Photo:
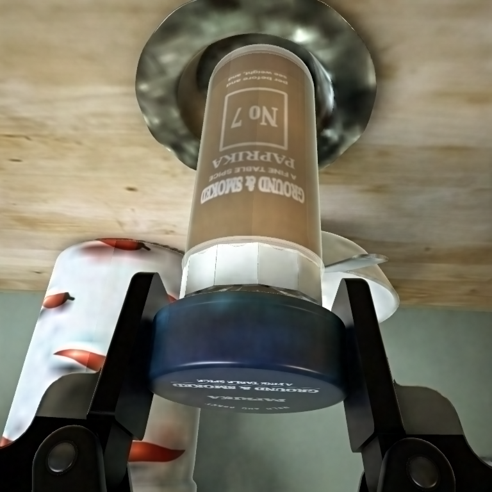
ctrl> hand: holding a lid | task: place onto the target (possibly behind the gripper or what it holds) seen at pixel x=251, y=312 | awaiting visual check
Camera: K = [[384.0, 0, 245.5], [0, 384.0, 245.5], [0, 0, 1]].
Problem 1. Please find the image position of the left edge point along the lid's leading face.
x=154, y=328

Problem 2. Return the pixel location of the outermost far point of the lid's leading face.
x=247, y=361

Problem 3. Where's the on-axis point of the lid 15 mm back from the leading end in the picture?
x=246, y=390

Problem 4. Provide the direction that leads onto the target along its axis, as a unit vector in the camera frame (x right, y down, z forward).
[0.04, -0.88, 0.48]

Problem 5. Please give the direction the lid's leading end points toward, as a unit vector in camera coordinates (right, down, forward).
[0.05, -0.83, 0.55]

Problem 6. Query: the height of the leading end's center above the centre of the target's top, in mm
10 mm

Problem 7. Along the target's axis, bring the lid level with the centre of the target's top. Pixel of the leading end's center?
x=250, y=297

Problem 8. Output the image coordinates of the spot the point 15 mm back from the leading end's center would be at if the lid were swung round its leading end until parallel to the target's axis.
x=246, y=391

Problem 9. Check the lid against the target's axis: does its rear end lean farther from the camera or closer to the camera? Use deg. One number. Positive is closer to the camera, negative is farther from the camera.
+5

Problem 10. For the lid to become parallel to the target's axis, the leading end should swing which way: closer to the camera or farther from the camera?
closer

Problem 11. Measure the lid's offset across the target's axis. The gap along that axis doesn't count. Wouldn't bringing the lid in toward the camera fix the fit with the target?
No

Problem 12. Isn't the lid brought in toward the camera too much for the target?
Yes

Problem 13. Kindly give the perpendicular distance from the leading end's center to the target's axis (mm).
13 mm
